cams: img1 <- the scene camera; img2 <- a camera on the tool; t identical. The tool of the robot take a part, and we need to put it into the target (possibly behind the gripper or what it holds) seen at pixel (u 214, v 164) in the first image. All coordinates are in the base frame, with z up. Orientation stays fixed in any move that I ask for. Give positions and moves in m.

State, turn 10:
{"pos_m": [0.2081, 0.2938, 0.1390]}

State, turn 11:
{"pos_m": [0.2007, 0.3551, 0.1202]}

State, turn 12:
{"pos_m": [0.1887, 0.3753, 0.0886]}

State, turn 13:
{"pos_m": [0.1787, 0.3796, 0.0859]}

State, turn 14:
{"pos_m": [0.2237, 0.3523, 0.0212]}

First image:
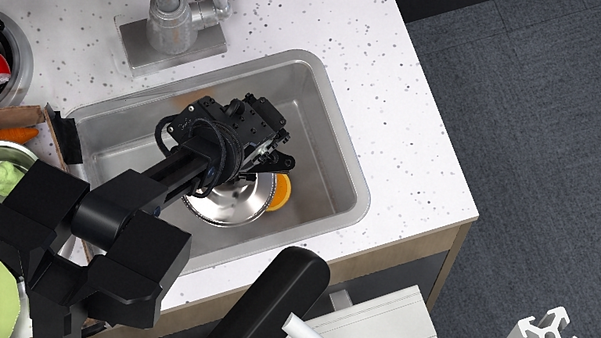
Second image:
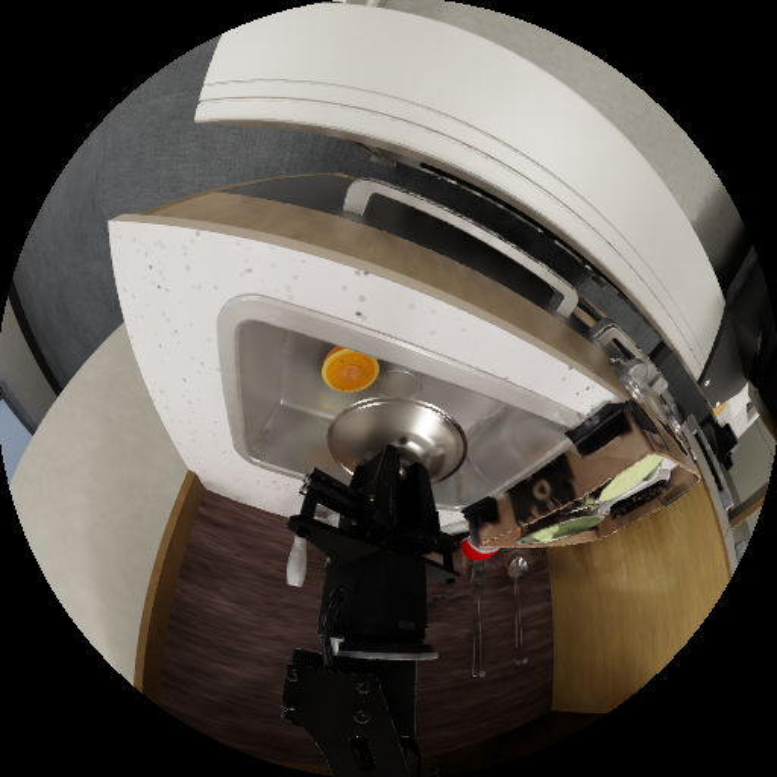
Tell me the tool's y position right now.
0.3523 m

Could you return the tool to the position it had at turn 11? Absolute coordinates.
[0.2007, 0.3551, 0.1202]
